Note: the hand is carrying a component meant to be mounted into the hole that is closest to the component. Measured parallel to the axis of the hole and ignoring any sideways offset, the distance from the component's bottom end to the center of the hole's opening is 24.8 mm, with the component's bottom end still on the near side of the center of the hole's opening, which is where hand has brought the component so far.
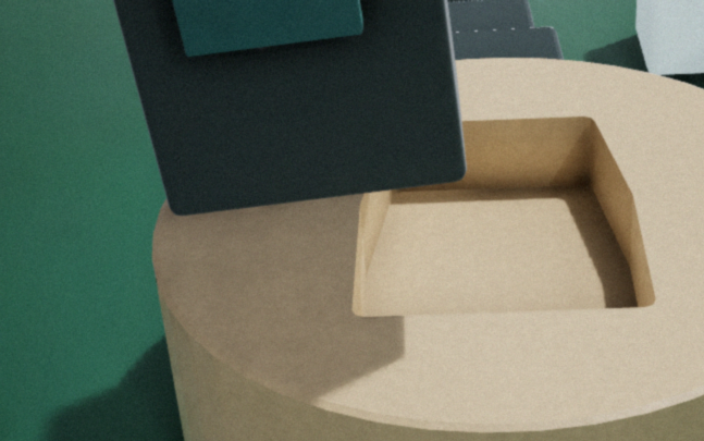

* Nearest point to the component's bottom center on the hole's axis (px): (493, 82)
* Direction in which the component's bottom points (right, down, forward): [0.13, 0.81, 0.57]
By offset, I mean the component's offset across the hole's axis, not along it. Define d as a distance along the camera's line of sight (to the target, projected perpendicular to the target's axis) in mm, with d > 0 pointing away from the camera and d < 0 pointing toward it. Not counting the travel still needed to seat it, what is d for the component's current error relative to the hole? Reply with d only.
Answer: -4.3
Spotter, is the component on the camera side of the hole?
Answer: Yes
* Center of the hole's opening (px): (496, 206)
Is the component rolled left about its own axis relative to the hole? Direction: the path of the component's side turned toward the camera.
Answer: No
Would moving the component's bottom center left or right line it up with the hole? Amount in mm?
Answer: Right, 29.2 mm
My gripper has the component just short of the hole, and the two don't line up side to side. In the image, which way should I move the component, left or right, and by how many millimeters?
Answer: Right, 29.2 mm
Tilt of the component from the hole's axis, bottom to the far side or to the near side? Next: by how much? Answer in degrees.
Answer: Far side, 1°
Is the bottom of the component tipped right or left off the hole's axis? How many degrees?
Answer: Right, 5°
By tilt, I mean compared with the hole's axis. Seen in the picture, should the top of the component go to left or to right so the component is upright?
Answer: right
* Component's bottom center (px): (323, 104)
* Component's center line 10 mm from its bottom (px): (313, 51)
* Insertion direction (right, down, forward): [0.05, 0.83, 0.55]
